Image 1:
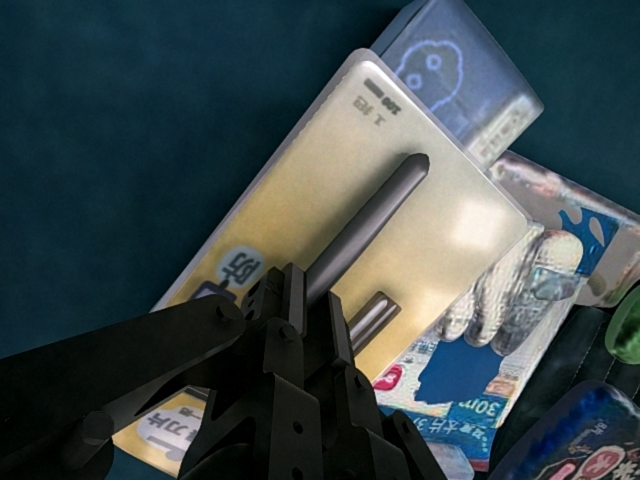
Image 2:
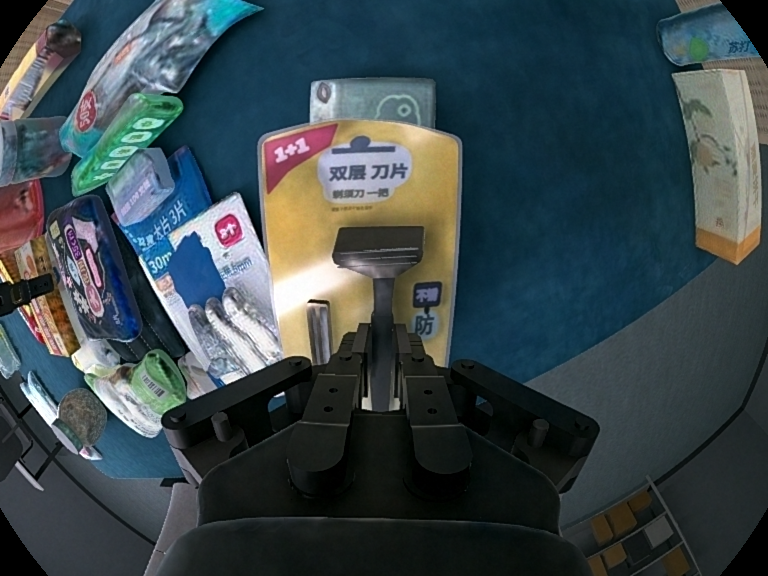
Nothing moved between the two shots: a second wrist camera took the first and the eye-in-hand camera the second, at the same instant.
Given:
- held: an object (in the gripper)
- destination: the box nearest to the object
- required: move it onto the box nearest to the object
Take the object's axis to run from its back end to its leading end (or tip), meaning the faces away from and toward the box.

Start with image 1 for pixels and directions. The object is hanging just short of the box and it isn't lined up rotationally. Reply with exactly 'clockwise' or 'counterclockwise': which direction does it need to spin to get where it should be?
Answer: clockwise

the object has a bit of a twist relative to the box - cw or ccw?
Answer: ccw

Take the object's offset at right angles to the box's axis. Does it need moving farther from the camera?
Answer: No.

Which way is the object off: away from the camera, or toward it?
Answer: away

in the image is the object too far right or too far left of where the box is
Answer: too far left

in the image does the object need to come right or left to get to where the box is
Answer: right

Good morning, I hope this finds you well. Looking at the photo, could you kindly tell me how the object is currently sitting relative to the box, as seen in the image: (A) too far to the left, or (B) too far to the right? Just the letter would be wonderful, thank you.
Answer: A
